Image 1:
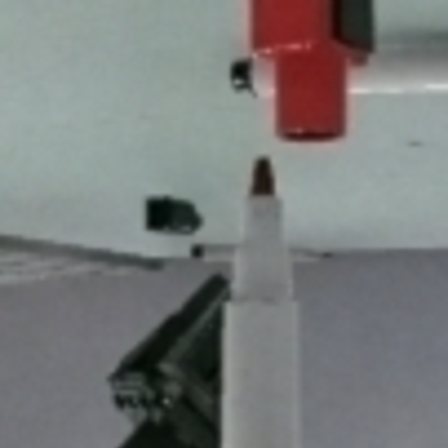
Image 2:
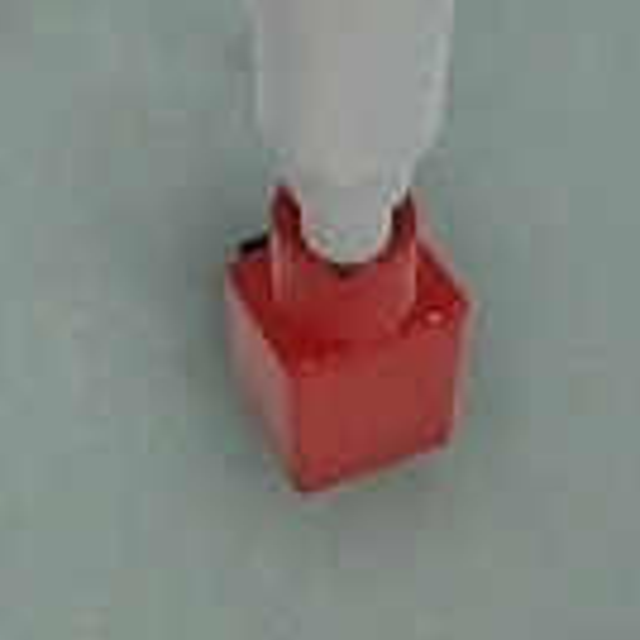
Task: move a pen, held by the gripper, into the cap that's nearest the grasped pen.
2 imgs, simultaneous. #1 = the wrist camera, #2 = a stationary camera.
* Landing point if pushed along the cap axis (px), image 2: (344, 289)
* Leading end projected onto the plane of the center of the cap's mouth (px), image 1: (263, 137)
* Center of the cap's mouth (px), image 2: (342, 213)
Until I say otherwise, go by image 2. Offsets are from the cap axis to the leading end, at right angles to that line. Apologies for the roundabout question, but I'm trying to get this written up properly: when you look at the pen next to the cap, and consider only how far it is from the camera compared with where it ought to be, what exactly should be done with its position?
Move it farther from the camera
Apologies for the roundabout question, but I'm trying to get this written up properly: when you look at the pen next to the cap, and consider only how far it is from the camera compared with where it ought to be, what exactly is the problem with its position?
It's too close to the camera
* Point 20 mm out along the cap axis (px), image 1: (312, 297)
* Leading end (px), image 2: (344, 271)
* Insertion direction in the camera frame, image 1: [-0.01, -1.00, -0.06]
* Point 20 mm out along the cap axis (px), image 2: (343, 34)
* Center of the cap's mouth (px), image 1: (311, 136)
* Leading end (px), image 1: (263, 156)
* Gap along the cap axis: 2.5 mm
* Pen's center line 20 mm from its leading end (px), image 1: (261, 317)
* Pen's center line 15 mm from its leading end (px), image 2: (346, 145)
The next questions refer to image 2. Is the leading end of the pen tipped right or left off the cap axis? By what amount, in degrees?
0.3 degrees left
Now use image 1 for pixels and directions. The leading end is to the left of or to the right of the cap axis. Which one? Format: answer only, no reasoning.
Left
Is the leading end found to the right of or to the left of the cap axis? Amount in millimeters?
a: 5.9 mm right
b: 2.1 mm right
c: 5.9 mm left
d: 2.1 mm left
c
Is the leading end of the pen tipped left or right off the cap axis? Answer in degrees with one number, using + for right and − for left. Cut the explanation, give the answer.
+0.8
